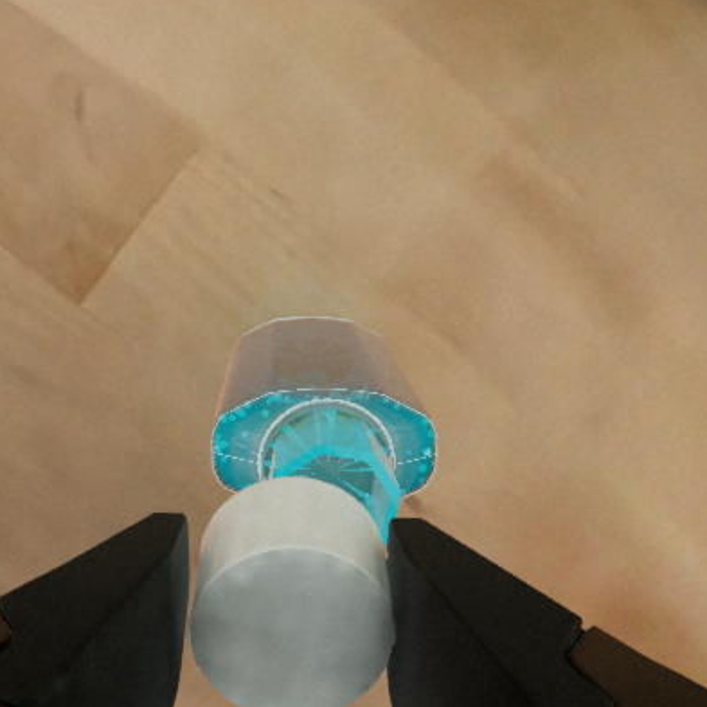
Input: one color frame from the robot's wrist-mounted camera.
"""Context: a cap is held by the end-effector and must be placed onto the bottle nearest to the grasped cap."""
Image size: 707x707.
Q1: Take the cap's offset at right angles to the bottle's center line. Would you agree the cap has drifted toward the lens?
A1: No
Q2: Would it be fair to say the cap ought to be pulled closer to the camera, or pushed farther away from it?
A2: pulled
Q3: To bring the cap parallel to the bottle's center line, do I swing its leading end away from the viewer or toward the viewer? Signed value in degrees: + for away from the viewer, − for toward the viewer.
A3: 0
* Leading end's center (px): [292, 561]
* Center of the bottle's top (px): [333, 507]
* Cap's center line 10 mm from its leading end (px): [292, 601]
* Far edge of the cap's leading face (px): [298, 638]
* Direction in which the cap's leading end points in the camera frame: [0.04, -0.38, 0.92]
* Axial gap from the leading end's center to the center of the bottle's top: 0.6 cm
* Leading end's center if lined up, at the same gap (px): [335, 528]
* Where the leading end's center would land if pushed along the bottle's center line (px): [291, 539]
